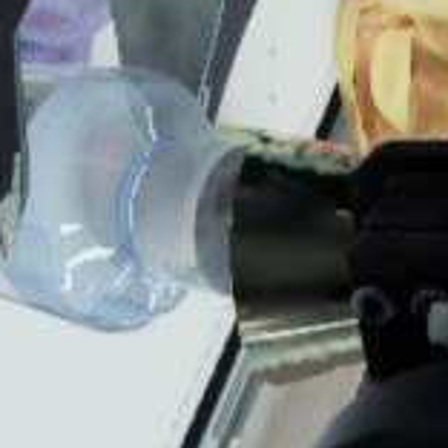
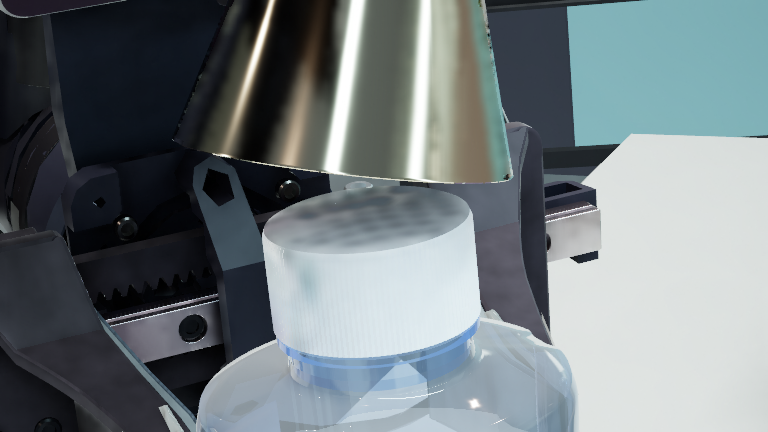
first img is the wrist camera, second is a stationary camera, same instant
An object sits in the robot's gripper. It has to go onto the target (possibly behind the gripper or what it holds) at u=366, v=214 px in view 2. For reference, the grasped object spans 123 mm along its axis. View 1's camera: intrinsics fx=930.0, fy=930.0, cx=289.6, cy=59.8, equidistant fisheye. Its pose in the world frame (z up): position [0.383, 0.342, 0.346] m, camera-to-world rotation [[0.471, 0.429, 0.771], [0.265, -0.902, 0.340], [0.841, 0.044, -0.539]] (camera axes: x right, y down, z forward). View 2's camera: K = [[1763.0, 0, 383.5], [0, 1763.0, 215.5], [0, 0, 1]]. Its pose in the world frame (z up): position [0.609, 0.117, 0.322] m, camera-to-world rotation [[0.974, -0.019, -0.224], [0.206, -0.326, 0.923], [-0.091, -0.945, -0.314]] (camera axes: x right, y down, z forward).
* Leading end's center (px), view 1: (280, 257)
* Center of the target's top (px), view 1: (244, 221)
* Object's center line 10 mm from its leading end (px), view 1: (327, 256)
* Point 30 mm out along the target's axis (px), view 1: (370, 241)
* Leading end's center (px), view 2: (343, 156)
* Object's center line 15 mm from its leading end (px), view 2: (354, 59)
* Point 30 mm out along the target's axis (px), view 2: (347, 29)
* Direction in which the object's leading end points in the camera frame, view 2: [-0.11, 0.98, 0.13]
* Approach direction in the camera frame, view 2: [0.09, 0.95, 0.31]
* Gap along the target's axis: 12 mm
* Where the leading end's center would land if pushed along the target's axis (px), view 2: (350, 227)
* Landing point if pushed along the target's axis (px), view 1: (233, 249)
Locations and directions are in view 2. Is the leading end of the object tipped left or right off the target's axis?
Left
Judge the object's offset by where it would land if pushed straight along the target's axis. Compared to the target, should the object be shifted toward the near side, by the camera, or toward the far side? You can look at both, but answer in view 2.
Toward the far side, 6 mm.
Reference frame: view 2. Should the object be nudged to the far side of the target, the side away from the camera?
Yes
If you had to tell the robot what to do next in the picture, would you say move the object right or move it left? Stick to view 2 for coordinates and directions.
I'd say move it right.
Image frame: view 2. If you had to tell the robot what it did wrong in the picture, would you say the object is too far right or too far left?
I'd say it's too far left.
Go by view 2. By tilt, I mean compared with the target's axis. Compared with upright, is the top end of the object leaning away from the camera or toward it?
away
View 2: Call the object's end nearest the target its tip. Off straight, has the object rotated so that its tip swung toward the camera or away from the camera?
Toward the camera
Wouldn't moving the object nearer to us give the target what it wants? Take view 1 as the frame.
No
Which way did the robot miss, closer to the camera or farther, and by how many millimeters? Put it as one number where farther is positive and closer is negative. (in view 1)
-2 mm
